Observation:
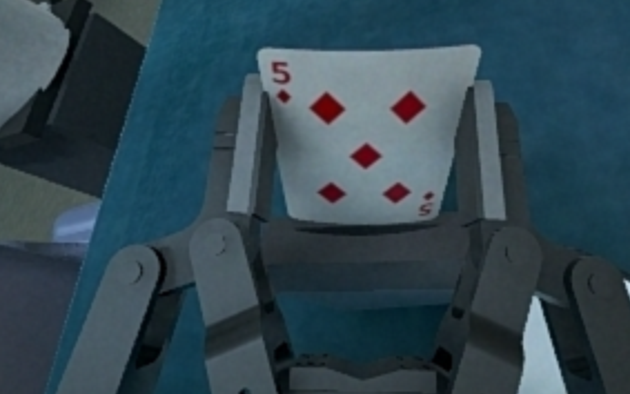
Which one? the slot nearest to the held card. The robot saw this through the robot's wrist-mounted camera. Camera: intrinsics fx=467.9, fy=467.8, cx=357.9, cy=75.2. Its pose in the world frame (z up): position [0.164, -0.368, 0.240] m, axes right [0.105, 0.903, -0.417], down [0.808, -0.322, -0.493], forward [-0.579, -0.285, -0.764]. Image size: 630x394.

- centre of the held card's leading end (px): [363, 221]
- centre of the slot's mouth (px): [367, 230]
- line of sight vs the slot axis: 26°
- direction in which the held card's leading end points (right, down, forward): [-0.01, 0.70, 0.71]
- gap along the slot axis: 3 mm
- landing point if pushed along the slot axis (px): [363, 225]
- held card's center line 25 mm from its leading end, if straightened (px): [359, 186]
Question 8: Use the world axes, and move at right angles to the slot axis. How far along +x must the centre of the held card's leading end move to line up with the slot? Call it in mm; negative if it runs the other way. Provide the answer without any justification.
2
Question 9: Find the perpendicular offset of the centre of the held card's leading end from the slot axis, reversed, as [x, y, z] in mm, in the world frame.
[2.4, 1.3, -0.2]
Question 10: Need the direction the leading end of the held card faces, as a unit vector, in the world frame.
[0.15, -0.44, -0.88]
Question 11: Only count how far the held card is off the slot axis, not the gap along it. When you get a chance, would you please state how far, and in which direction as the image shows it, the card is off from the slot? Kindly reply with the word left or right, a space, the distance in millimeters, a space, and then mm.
left 1 mm
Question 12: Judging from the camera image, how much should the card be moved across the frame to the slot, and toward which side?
1 mm toward the right
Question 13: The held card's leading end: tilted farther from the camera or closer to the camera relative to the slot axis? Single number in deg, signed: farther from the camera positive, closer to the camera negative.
0
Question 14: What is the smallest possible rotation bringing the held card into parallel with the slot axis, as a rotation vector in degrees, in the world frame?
[4, 1, 0]
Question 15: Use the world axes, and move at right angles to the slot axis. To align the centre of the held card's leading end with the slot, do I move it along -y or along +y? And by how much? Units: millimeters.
1 mm +y
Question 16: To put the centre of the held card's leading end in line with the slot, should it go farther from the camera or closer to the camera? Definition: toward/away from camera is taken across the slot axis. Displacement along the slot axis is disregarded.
closer
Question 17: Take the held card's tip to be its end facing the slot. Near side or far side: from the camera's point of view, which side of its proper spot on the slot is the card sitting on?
Far side
